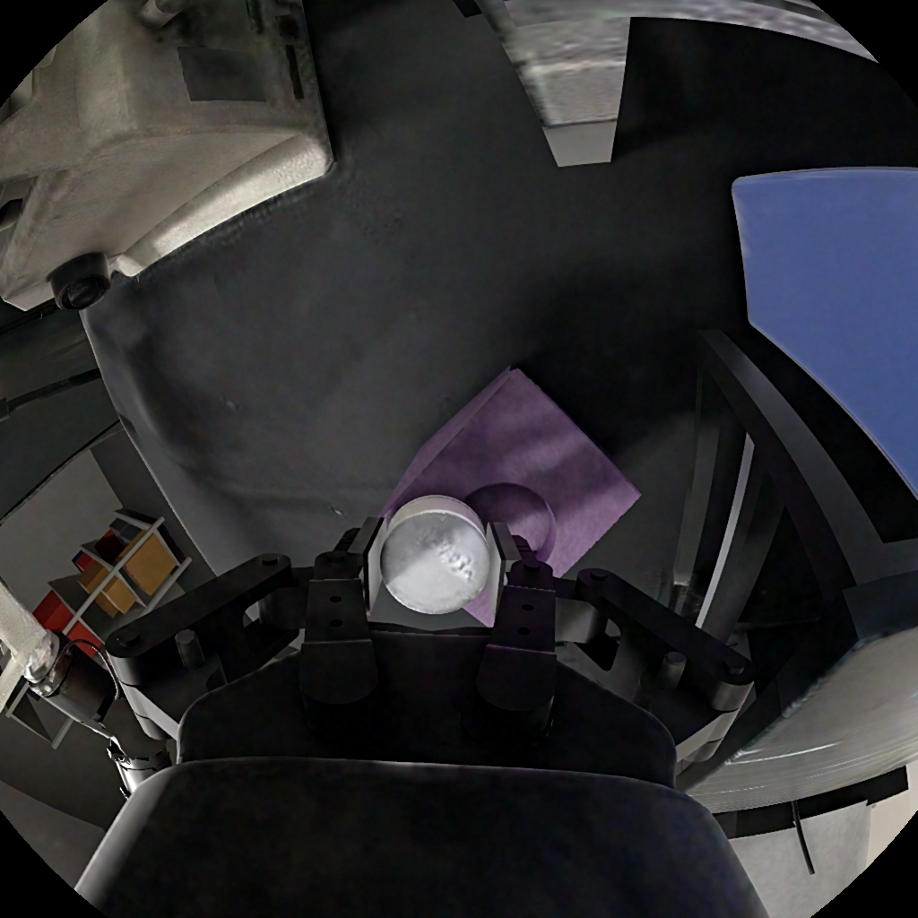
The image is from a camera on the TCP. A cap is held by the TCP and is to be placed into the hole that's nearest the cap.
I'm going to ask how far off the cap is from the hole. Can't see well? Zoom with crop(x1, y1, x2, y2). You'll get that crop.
crop(270, 390, 680, 800)
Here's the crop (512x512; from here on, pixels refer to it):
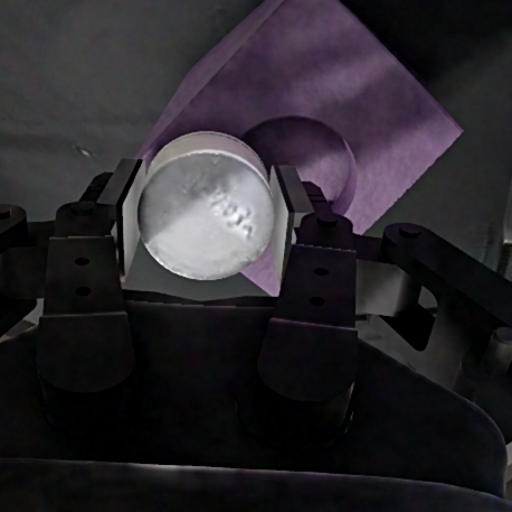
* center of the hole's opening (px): (289, 183)
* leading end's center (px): (206, 193)
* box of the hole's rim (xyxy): [220, 115, 357, 244]
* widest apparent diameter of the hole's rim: 138 px
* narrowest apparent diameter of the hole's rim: 127 px
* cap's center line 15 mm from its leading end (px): (206, 209)
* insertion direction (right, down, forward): [0.01, -0.17, 0.99]
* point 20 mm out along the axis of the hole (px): (295, 207)
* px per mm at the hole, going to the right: 3.0
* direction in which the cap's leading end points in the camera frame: [-0.05, -0.11, 0.99]
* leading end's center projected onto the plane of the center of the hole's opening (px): (207, 189)

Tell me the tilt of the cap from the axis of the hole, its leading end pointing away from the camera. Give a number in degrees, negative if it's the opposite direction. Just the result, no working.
+3.4

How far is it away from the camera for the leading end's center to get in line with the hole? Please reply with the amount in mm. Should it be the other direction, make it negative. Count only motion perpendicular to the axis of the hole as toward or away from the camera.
-1.0

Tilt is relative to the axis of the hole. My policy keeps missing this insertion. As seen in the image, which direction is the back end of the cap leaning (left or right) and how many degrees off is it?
Right, 3.8 degrees

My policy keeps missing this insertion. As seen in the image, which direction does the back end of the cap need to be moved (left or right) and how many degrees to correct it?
Left, 3.8 degrees
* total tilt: 5.1°
